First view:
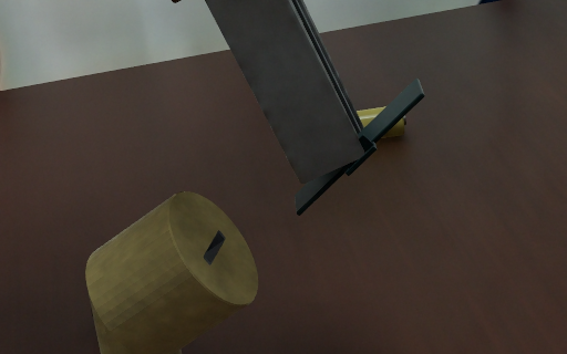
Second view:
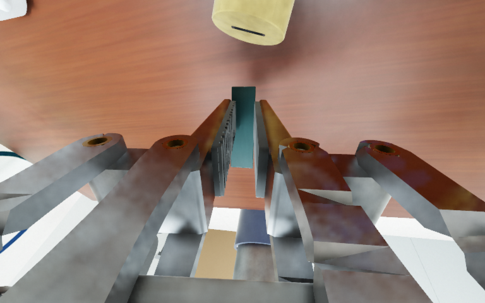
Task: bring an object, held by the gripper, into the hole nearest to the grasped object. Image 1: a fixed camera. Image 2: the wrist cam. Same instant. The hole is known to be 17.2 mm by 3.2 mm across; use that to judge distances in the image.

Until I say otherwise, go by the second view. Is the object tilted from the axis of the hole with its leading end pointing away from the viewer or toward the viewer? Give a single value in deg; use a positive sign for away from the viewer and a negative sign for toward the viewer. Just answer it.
8
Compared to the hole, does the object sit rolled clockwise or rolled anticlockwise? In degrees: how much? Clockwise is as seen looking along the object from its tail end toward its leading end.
Anticlockwise, 7 deg
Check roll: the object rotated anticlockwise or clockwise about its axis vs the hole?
Anticlockwise
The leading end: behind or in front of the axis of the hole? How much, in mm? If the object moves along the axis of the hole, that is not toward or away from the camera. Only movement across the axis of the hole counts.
Behind, 4.3 mm
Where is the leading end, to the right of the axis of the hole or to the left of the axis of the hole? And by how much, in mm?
Right, 4.6 mm
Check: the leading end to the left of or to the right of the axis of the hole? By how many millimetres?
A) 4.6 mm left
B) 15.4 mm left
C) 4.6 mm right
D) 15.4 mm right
C
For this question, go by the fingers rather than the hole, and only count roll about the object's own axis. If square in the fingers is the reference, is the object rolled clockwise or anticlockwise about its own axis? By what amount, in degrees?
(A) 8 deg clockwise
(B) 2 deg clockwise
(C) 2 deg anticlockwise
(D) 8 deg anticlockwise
D
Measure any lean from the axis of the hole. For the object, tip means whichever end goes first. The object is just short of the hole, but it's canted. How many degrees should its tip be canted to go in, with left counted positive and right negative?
-12°
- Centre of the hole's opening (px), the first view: (214, 247)
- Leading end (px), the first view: (296, 205)
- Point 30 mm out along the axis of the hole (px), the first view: (286, 198)
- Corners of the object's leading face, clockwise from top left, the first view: (293, 194), (297, 198), (299, 216), (295, 213)
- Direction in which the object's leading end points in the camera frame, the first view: [-0.70, 0.68, 0.23]
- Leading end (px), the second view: (243, 86)
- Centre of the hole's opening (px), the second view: (248, 31)
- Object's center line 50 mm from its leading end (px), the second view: (241, 162)
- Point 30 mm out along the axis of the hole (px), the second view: (236, 85)
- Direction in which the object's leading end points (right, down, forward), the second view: [0.02, -0.99, -0.17]
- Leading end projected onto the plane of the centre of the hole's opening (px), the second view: (255, 35)
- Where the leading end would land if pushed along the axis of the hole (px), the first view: (227, 252)
